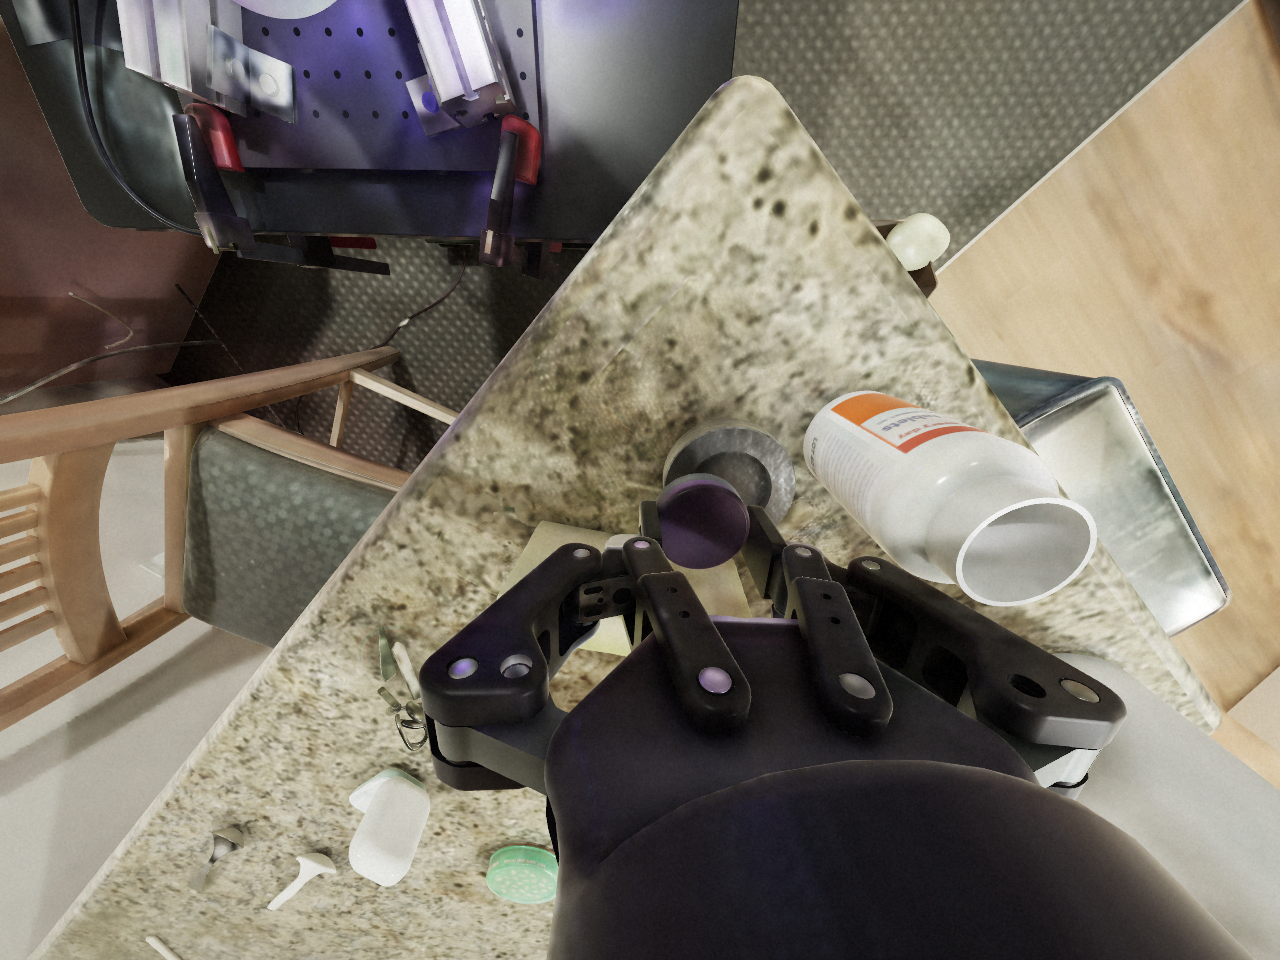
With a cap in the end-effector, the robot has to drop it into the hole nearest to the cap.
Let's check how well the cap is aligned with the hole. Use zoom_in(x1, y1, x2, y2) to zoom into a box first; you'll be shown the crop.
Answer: zoom_in(570, 380, 840, 650)
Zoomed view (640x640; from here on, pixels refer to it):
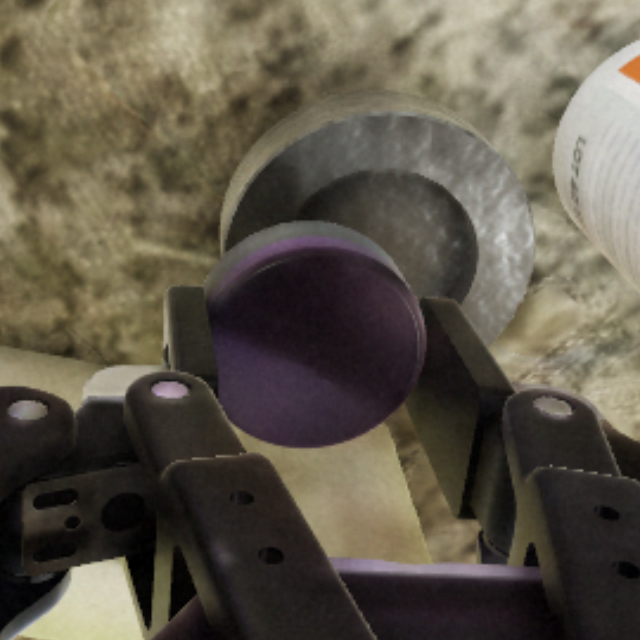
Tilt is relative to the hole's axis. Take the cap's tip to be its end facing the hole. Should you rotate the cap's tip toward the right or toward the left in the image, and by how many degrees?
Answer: Toward the right, 4°
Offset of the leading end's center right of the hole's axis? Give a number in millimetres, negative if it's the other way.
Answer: -17.1
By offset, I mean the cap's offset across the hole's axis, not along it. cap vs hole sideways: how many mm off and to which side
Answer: 17.1 mm, left
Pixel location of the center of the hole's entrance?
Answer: (377, 262)
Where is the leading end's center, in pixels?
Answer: (301, 319)
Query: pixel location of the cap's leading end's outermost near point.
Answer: (271, 225)
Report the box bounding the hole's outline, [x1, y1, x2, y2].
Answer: [277, 169, 478, 349]
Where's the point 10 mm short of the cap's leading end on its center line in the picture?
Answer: (310, 345)
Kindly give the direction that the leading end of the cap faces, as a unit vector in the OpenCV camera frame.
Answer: [-0.03, -0.38, 0.93]
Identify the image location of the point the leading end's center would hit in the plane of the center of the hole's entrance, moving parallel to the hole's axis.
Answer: (290, 262)
